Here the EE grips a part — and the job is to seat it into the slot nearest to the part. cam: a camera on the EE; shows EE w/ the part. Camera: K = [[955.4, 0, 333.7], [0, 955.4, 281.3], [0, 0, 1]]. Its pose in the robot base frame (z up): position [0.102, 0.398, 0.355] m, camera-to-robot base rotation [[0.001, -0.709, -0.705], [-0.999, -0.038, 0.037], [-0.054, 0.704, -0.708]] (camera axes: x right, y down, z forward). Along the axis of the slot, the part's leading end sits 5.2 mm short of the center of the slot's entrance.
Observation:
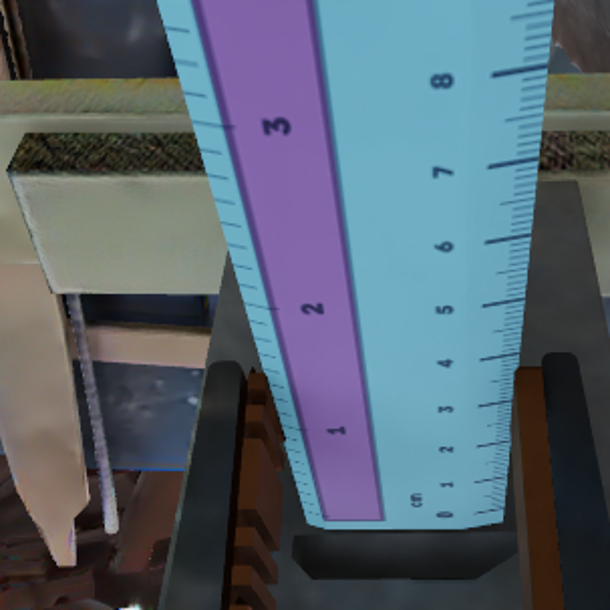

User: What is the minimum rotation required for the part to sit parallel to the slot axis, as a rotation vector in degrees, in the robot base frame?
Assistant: [-1, 7, 1]
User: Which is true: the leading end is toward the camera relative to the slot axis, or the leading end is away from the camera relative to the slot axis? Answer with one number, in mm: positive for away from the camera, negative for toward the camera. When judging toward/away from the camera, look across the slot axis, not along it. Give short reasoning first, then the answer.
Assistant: Leading end at [404, 523], slot at [405, 556]
Gap along the axis ≈ 5.2 mm
Pushed straight in, it lands at [406, 541]
Its miss has a component of 14.5 px away from the camera
Scale that way ≈ 5.94 px/mm
Offset = 14.5 / 5.94 = 2.4 mm
=> 2.4
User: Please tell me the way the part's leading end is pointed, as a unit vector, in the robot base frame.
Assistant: [-0.99, -0.09, -0.13]
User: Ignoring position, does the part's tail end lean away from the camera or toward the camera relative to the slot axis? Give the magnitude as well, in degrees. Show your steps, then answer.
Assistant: If it were straight, the part would be seen about 31° from end-on
It's seen about 24° from end-on
Its tail end leans 31 - 24 = 7° toward the camera, so its leading end points away from the camera
=> Toward, 7°
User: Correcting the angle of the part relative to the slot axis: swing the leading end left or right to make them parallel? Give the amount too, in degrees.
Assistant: Right, 1°
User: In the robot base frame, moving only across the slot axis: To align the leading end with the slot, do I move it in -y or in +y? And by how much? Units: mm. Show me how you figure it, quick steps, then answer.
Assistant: Move right ≈ -0.4 mm, along [0.12, -0.99, -0.11]
Move away from the camera ≈ -2.4 mm, along [-0.01, 0.11, -0.99]
y: -0.4 × -0.99 + -2.4 × 0.11 = 0.1 mm
=> +y, 0.1 mm
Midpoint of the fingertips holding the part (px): [392, 392]
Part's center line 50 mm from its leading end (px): [385, 331]
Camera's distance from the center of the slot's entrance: 15.0 cm
